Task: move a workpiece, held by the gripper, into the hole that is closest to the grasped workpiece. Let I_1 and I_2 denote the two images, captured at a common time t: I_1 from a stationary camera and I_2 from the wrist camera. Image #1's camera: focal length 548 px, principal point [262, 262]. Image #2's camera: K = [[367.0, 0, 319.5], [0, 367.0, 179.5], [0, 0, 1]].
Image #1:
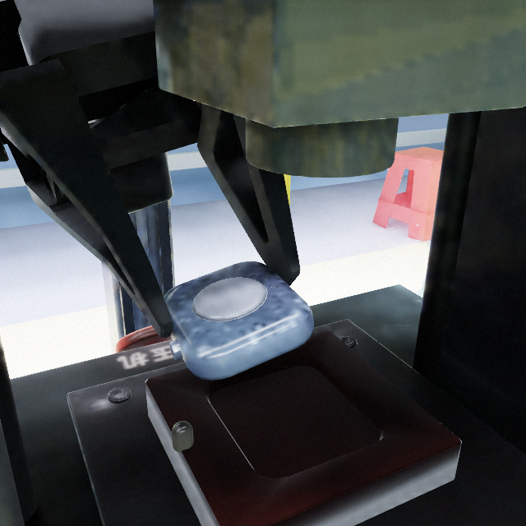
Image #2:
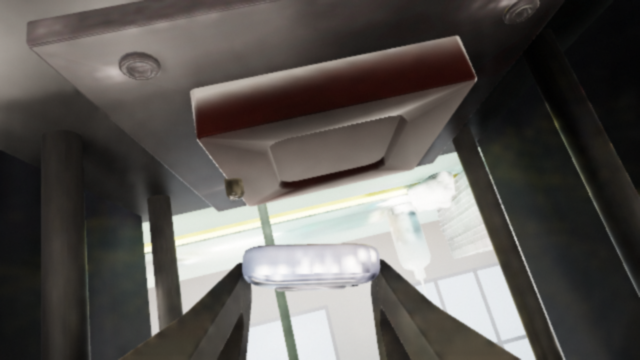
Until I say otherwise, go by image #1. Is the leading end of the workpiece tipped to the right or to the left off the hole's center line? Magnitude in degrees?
10 degrees right
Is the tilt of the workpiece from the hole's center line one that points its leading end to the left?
No
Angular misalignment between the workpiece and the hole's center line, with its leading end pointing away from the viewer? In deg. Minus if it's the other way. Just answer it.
6
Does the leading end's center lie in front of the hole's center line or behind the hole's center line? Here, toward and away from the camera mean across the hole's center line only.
In front
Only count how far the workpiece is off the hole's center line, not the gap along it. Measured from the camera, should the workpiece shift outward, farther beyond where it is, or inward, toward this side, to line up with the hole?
Outward
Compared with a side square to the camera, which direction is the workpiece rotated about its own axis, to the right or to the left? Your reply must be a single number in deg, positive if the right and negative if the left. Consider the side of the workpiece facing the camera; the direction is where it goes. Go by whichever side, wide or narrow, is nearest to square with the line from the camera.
14
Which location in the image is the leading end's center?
[236, 326]
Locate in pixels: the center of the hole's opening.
[291, 407]
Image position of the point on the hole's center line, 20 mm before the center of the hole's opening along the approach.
[293, 357]
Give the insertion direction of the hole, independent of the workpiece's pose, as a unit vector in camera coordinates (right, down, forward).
[-0.01, 0.92, 0.40]
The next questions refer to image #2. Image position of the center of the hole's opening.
[336, 158]
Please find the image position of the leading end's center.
[310, 253]
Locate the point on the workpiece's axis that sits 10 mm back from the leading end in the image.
[310, 285]
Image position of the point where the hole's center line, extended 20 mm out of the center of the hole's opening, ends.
[349, 210]
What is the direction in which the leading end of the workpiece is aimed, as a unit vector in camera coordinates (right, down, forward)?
[-0.03, -0.95, 0.31]
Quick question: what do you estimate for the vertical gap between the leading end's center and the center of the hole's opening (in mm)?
32.3
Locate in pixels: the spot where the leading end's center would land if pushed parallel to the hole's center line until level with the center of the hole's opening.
[289, 161]
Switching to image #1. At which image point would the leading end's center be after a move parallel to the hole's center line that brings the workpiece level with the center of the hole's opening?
[237, 410]
